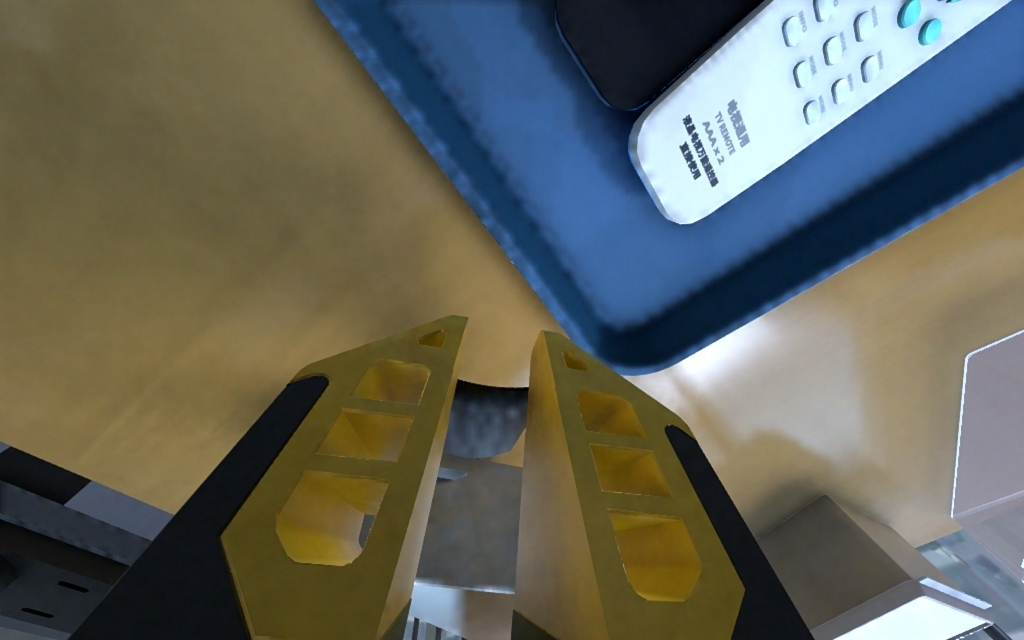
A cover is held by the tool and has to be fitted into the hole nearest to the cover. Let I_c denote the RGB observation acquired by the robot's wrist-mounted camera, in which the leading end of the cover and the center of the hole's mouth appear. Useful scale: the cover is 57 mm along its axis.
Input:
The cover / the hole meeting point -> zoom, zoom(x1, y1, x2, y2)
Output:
zoom(360, 270, 650, 560)
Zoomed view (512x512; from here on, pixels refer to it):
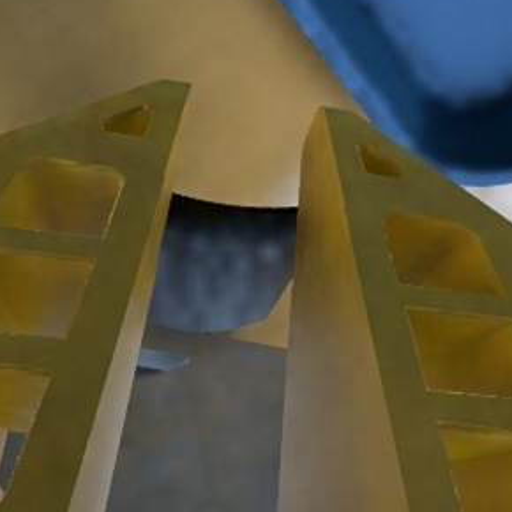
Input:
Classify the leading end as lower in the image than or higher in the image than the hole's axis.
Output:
Higher
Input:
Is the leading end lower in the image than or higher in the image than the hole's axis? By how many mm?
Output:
6.4 mm higher
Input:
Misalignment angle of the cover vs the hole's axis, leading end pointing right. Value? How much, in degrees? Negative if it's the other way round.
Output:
+9
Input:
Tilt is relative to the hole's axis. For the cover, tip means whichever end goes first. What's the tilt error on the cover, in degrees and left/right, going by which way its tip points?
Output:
9° right
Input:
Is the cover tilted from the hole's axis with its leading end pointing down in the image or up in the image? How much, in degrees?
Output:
2° down
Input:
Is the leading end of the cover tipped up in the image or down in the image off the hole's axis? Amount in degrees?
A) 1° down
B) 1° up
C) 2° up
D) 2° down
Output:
D
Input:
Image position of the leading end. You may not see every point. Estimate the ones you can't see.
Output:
[187, 316]
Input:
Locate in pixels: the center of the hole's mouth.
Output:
[112, 358]
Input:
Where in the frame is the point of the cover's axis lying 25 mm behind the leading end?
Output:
[198, 278]
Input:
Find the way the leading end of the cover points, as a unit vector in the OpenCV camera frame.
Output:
[-0.19, 0.60, 0.78]
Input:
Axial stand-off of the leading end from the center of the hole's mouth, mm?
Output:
Hard to tell when looking along the axis: about 14 to 31 mm. A side view would settle it.
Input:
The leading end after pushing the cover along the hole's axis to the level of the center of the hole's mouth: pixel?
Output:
[169, 335]
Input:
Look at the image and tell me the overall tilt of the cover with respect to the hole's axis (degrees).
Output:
9
